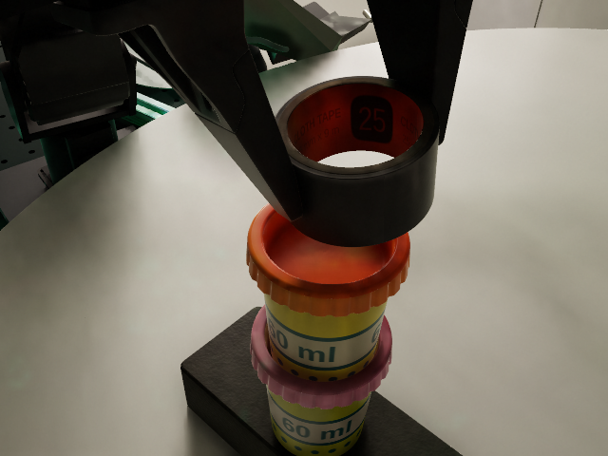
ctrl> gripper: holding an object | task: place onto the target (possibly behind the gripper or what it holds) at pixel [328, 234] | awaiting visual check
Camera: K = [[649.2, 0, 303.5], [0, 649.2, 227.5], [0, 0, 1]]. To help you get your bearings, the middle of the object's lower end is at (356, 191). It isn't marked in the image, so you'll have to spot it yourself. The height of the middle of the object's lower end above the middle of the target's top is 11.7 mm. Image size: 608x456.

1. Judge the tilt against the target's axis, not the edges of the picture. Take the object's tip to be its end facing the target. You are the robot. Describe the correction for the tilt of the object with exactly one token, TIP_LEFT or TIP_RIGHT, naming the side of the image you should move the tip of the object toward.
TIP_LEFT
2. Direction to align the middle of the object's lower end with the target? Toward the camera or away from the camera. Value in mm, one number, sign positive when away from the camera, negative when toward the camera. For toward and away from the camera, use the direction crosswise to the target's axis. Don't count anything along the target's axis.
-7
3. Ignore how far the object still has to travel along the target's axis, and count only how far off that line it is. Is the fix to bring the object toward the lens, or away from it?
Toward the lens, 7 mm.
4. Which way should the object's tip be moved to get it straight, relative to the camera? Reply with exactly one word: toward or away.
toward
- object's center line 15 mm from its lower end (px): (354, 152)
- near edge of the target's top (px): (323, 294)
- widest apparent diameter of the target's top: 163 px
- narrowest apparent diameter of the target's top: 109 px
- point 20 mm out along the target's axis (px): (331, 182)
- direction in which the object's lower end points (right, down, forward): [0.09, 0.70, 0.71]
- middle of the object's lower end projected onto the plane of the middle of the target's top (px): (353, 220)
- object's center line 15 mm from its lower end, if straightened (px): (360, 149)
